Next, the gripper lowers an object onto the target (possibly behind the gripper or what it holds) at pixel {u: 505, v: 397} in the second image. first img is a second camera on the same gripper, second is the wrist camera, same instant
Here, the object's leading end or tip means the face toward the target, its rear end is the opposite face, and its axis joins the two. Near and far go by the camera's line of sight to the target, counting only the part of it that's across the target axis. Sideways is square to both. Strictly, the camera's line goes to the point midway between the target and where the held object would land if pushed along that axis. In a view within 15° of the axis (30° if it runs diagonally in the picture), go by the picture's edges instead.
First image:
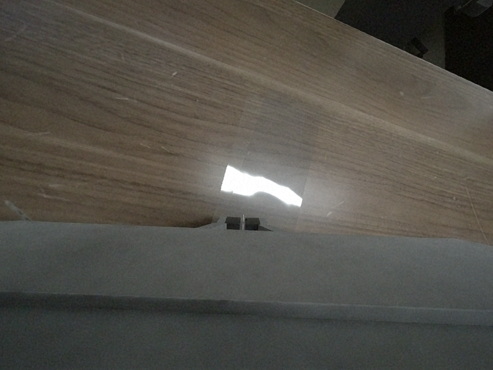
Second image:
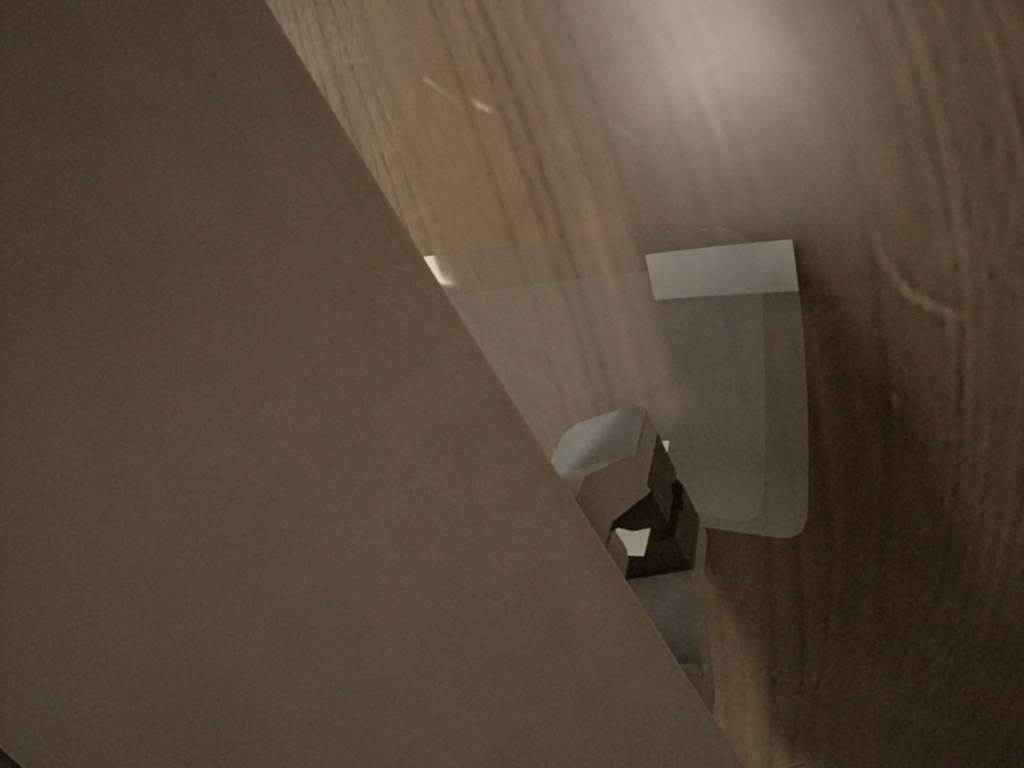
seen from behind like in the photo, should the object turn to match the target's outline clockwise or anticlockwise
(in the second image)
anticlockwise

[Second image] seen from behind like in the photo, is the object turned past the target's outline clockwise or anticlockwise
clockwise

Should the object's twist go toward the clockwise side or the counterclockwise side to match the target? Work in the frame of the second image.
counterclockwise

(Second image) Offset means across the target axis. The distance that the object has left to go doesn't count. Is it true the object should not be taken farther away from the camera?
Yes

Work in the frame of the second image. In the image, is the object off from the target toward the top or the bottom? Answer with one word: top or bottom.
top

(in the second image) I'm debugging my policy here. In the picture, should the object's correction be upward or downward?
Downward

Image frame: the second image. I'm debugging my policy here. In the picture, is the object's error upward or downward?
Upward
